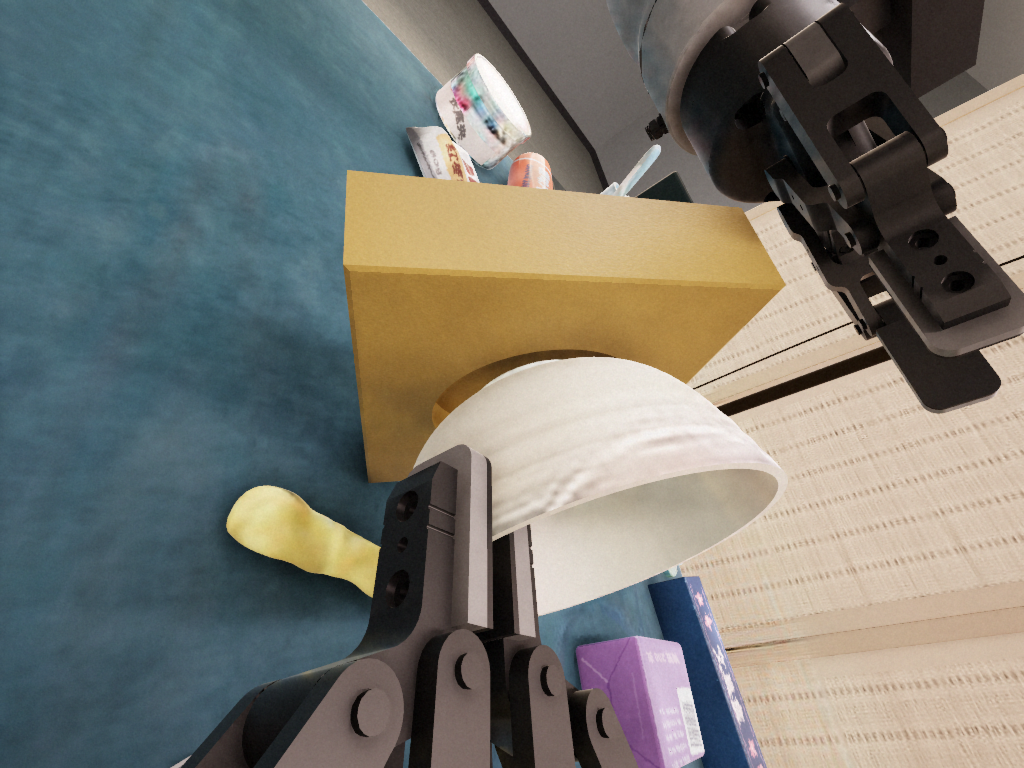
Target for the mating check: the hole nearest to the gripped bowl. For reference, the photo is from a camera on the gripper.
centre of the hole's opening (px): (536, 408)
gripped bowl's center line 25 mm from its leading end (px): (554, 463)
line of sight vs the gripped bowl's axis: 59°
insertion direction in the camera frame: [-0.15, -0.86, 0.50]
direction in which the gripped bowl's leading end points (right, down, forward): [-0.28, -0.78, 0.57]
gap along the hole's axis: 7 mm
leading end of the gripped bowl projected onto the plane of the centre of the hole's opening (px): (529, 389)
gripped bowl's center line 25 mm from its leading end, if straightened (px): (544, 468)
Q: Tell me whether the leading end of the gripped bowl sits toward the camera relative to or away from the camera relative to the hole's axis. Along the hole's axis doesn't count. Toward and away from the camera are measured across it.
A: toward
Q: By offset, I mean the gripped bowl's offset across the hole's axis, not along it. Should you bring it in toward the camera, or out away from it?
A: Out away from it
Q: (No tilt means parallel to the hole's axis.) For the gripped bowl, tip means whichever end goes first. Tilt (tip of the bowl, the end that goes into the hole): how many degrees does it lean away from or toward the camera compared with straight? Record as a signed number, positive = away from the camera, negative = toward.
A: 5°
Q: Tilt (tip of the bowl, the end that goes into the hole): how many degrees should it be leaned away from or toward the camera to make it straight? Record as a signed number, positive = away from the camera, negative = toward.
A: -5°
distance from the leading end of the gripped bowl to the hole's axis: 18 mm
